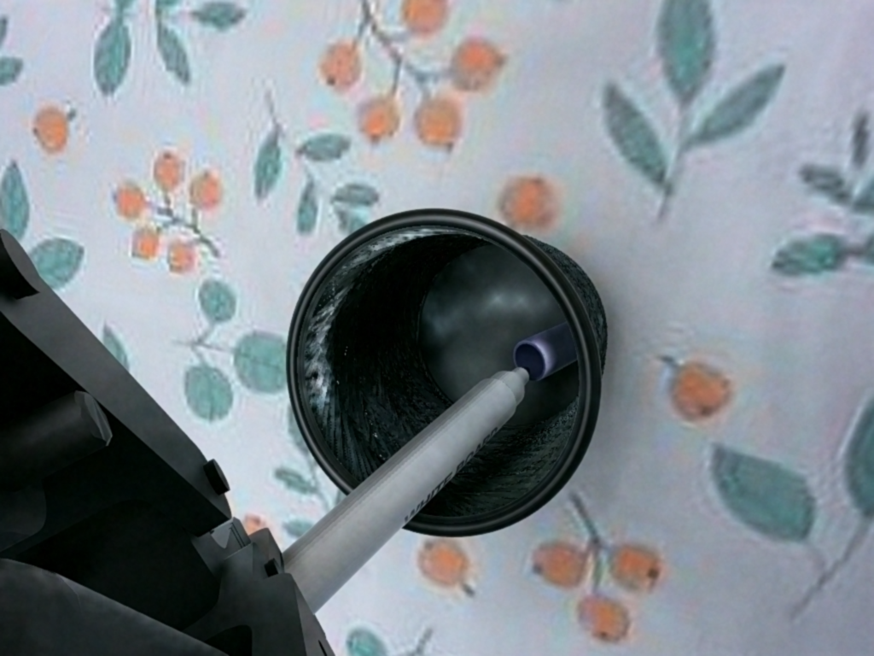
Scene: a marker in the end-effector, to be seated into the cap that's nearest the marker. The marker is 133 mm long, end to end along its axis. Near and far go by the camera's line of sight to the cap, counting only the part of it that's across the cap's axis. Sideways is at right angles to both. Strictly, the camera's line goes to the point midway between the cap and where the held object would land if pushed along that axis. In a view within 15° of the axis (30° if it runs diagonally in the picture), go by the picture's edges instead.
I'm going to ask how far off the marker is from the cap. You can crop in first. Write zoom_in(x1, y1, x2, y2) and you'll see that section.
zoom_in(470, 290, 610, 430)
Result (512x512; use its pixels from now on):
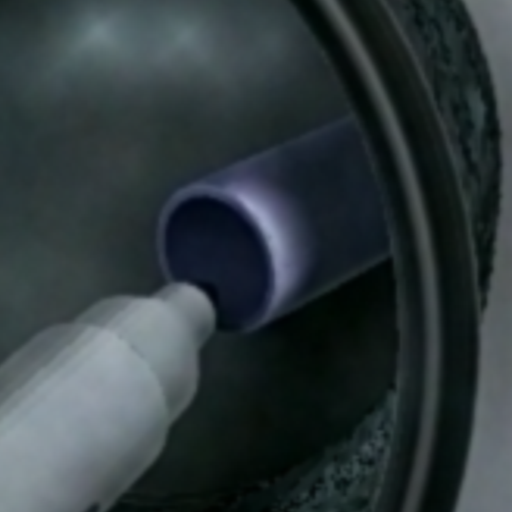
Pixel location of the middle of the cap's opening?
(215, 260)
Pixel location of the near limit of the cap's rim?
(259, 238)
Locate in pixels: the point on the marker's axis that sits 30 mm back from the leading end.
(71, 419)
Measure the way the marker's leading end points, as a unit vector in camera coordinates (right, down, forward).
[0.53, -0.33, 0.78]
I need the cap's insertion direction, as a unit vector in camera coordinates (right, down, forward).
[0.74, -0.28, 0.61]
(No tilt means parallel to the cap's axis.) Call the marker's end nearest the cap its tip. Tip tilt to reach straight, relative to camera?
13° toward the camera.
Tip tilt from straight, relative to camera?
13° away from the camera.
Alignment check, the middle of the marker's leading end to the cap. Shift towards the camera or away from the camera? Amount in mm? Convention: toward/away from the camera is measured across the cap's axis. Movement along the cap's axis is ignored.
away, 1 mm
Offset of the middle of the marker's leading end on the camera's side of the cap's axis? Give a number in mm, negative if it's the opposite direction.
1
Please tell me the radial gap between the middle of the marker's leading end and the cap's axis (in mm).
2 mm
